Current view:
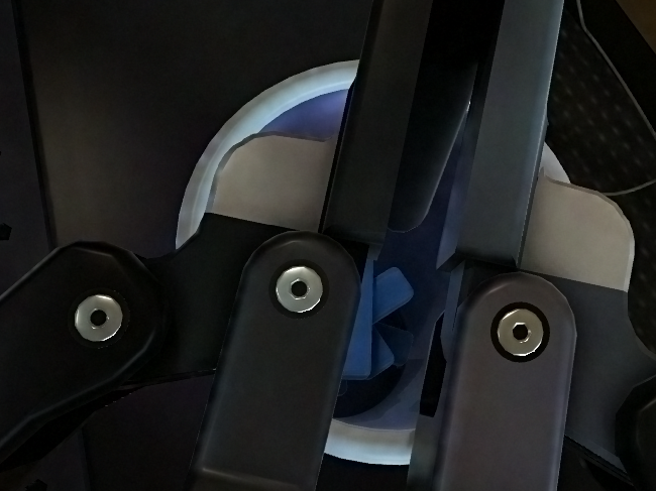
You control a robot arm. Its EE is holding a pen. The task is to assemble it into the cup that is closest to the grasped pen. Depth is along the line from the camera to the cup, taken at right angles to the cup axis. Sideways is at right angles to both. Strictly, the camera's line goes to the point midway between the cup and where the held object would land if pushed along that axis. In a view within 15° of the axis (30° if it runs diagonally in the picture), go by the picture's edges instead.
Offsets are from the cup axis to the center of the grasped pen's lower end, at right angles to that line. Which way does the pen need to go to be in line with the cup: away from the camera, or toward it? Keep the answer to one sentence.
It needs to go toward the camera.

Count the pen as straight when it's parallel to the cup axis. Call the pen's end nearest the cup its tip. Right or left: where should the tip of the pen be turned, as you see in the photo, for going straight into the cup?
left

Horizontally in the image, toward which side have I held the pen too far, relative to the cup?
The left.

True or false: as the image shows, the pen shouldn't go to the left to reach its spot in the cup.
True
